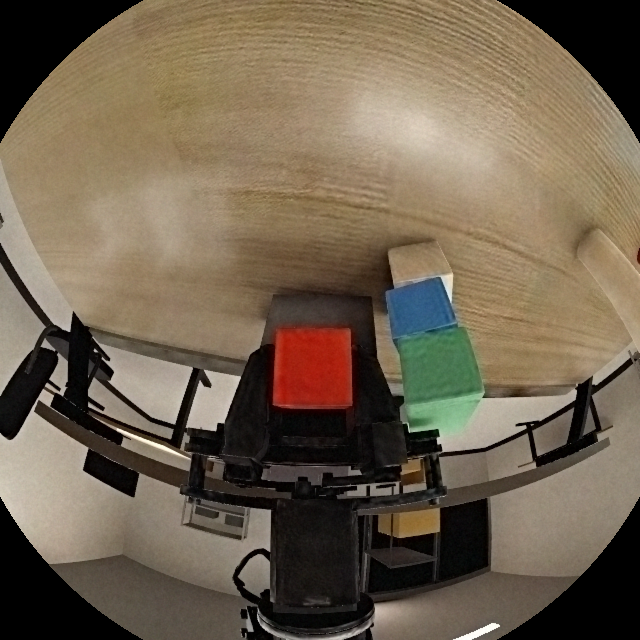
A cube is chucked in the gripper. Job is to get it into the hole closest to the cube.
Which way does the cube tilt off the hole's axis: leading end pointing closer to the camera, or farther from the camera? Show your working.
If it were straight, the cube would be seen about 27° from end-on
It's seen about 9° from end-on
Its rear end leans 27 - 9 = 18° closer to the camera, so its leading end points farther from the camera
Final answer: farther

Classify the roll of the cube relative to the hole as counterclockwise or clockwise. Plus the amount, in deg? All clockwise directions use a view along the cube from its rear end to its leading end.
3° counterclockwise

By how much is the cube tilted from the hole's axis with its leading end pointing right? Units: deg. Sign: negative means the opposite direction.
3
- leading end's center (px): (313, 378)
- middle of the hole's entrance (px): (299, 385)
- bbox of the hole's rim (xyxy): [260, 355, 335, 419]
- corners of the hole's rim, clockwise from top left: (271, 355), (335, 358), (332, 419), (260, 414)
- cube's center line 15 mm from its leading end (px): (312, 372)
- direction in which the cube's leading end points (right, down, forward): [0.02, 0.38, 0.93]
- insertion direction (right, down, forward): [0.03, 0.64, 0.76]
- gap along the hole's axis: 7.1 mm
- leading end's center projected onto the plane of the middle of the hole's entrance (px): (314, 384)
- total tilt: 18°
